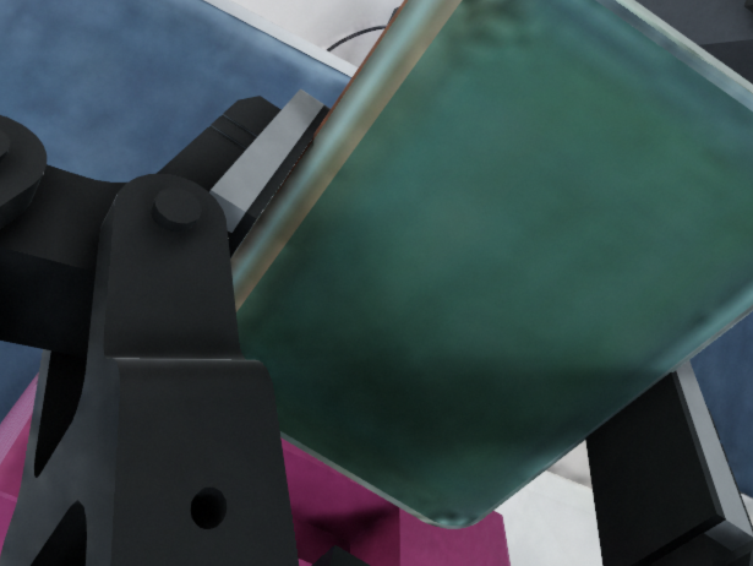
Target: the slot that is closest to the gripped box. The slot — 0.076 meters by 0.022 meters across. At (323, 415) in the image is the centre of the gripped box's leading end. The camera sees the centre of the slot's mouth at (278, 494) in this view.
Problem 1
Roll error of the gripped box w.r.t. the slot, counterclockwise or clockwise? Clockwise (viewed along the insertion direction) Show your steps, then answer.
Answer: Across its leading end, its midline runs from (198, 340) to (442, 487)
Matched to the slot, that would run from (188, 360) to (443, 463)
So it's rolled about 9° clockwise
Answer: Clockwise
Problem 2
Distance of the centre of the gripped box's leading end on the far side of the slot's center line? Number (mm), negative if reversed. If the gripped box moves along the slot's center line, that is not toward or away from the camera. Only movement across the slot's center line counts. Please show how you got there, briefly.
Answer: Leading end at (323, 415), slot at (278, 494)
Gap along the axis ≈ 27.6 mm
Pushed straight in, it lands at (254, 477)
Its miss has a component of 12.5 px to the near side
Scale that way ≈ 3.71 px/mm
Offset = 12.5 / 3.71 = 3.4 mm
Answer: -3.4
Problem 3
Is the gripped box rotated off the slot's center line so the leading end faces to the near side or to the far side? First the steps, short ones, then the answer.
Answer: If it were straight, the gripped box would be seen about 47° from end-on
It's seen about 40° from end-on
Its tail end leans 47 - 40 = 7° to the near side, so its leading end points to the far side
Answer: Far side
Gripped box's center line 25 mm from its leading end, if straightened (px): (394, 352)
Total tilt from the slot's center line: 8 degrees
